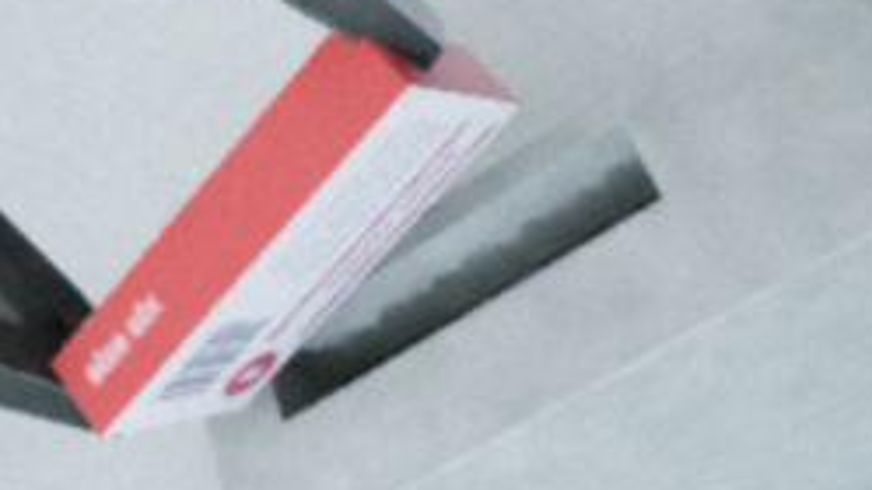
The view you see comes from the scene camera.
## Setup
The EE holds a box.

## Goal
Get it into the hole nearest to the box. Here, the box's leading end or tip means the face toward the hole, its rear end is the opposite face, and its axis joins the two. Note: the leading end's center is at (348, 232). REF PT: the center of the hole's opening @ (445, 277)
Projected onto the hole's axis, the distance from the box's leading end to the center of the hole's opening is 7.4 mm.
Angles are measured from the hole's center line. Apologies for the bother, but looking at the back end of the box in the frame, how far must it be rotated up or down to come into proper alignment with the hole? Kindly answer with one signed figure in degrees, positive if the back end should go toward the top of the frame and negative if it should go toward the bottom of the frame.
+14°

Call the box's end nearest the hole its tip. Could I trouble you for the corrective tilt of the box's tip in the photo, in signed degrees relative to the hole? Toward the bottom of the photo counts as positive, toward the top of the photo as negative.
+14°

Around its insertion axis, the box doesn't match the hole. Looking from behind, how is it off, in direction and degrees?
Counter-clockwise by 13°

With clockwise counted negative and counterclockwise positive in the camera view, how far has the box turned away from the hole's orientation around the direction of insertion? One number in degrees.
+13°

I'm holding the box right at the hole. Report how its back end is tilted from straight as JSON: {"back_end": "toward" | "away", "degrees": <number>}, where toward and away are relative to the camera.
{"back_end": "toward", "degrees": 16}

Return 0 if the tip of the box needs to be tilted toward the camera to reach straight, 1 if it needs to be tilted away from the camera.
0

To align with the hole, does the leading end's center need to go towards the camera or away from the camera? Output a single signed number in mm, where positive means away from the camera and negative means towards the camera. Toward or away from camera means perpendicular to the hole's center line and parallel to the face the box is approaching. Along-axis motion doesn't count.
-14

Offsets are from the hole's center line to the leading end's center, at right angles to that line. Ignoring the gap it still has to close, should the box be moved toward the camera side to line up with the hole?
Yes

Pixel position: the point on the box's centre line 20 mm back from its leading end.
(281, 233)

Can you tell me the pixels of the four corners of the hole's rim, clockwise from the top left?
(261, 345), (619, 120), (662, 197), (283, 423)

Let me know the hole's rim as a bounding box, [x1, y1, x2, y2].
[261, 120, 662, 423]

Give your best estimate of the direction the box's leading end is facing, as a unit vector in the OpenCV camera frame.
[0.57, 0.12, 0.81]

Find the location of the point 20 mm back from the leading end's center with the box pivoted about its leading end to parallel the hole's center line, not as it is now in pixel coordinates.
(269, 184)

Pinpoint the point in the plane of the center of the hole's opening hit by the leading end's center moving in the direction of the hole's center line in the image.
(375, 248)

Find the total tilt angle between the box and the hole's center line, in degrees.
22°
